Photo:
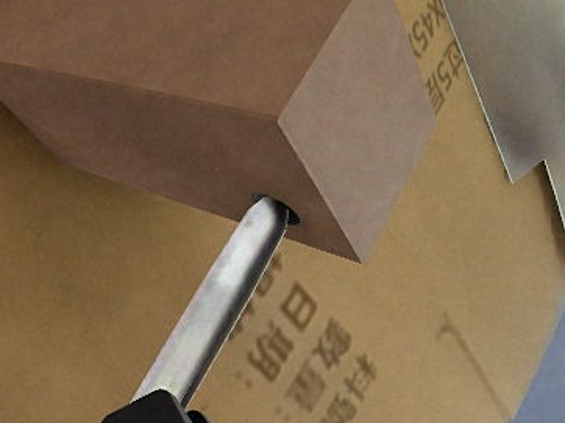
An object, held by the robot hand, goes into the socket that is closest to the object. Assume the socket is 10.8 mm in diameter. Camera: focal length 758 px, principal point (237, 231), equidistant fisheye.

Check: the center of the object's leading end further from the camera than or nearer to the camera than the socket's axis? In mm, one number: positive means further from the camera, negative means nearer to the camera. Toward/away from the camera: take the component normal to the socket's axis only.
-7.4
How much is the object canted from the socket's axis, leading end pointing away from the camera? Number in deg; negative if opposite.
1
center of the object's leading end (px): (276, 203)
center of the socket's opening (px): (276, 209)
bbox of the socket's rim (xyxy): [253, 194, 299, 224]
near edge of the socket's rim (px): (281, 201)
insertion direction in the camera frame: [0.50, -0.82, 0.28]
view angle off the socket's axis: 71 degrees
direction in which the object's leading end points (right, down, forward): [0.49, -0.82, 0.30]
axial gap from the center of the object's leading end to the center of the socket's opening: 1.5 mm
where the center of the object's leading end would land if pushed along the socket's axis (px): (280, 197)
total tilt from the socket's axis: 2 degrees
